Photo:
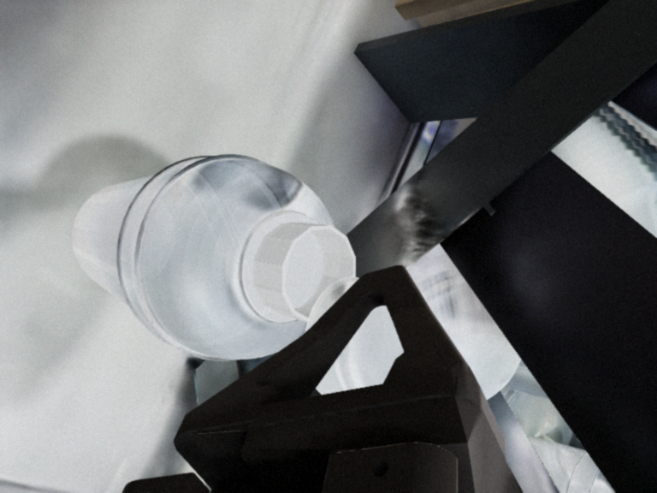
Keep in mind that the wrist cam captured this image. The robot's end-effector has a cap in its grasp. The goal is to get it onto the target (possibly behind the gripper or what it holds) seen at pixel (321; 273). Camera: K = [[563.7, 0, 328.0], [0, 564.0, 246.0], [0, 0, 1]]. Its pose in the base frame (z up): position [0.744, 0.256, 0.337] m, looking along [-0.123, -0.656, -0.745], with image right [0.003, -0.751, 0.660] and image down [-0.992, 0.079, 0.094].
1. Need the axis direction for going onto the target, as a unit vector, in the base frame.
[0.00, 0.00, -1.00]

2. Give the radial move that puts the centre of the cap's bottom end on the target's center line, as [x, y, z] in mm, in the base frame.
[19.9, -2.4, 0.0]

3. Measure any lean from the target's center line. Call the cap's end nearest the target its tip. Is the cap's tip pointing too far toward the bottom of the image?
Yes

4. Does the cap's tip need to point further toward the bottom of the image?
No

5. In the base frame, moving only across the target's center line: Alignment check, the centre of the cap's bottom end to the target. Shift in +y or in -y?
-y

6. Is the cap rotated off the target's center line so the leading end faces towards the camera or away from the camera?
towards

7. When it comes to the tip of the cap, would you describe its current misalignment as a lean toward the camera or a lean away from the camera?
Toward

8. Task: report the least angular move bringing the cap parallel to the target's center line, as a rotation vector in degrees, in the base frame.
[-4, -3, 0]

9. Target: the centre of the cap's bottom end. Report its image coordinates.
[349, 338]

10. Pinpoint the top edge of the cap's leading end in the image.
[360, 277]

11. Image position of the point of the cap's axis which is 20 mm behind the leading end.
[395, 347]

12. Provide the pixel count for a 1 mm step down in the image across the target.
2.7

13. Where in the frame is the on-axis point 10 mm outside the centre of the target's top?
[339, 277]

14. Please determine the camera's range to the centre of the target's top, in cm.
20.7 cm

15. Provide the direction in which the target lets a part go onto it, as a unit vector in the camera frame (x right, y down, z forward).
[-0.66, -0.09, 0.75]

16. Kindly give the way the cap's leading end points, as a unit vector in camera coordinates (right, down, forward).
[-0.71, -0.03, 0.70]

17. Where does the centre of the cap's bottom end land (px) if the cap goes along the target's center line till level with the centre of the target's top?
[316, 328]

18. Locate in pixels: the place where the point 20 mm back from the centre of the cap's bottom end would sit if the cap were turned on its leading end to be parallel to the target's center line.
[392, 351]

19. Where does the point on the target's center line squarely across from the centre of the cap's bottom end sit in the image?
[354, 280]

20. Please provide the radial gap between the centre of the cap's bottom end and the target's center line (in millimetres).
20.0 mm
